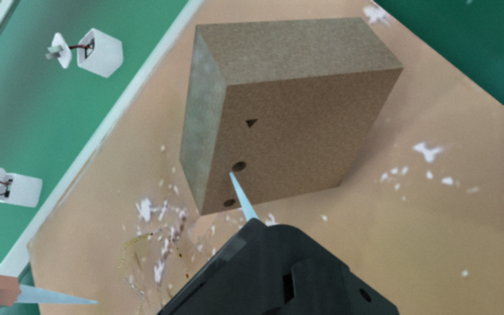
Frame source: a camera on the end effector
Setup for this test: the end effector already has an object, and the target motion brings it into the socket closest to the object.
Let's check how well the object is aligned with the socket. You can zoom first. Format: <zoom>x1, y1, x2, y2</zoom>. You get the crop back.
<zoom>190, 150, 290, 250</zoom>
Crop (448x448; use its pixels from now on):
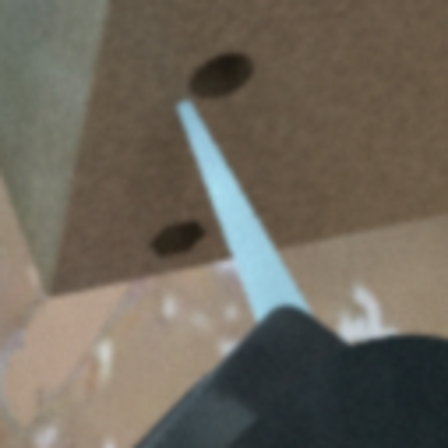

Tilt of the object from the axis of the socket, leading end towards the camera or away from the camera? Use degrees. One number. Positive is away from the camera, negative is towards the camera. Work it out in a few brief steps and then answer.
If it were straight, the object would be seen about 56° from end-on
It's seen about 49° from end-on
Its rear end leans 56 - 49 = 7° towards the camera, so its leading end points away from the camera
Answer: 7
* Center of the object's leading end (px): (184, 105)
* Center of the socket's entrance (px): (221, 76)
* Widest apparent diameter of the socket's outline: 69 px
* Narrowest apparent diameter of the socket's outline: 39 px
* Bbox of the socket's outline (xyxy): [188, 53, 253, 99]
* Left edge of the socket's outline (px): (189, 90)
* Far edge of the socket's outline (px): (229, 94)
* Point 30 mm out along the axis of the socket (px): (339, 327)
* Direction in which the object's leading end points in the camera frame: [-0.35, -0.66, 0.67]
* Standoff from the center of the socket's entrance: 1.1 mm
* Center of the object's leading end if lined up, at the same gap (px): (225, 84)
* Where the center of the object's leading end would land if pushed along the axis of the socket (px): (180, 97)
